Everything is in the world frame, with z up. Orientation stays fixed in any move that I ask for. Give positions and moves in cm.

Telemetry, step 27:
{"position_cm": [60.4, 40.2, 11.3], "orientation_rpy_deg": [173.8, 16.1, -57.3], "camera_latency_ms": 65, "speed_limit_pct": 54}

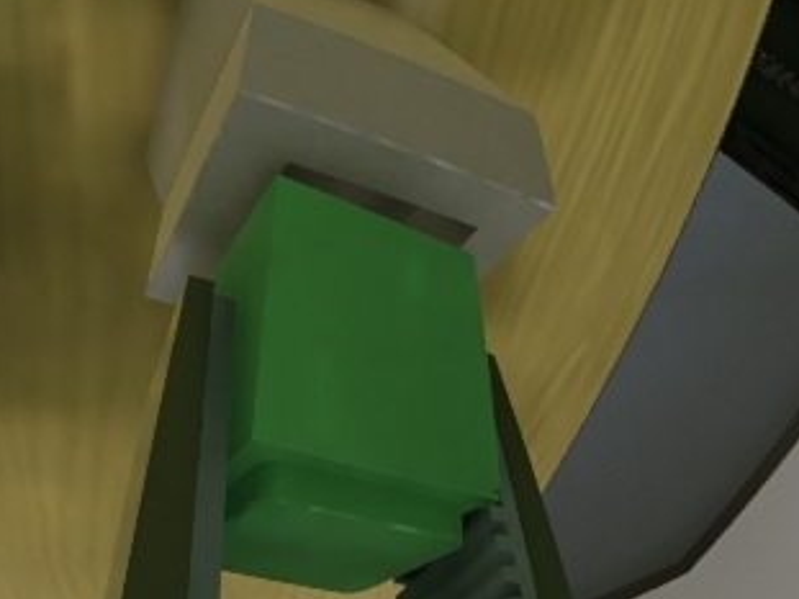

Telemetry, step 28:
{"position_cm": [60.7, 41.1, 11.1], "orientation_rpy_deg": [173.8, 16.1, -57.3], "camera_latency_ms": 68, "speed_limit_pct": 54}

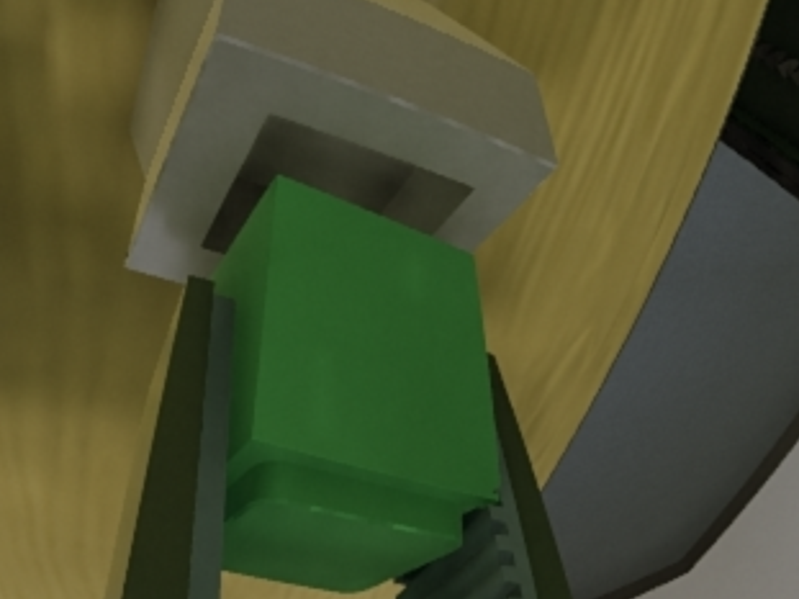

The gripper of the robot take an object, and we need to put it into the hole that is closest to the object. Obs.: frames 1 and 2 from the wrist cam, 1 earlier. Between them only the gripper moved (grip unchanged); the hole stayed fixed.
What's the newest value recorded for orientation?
[173.8, 16.1, -57.3]

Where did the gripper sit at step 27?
[60.4, 40.2, 11.3]
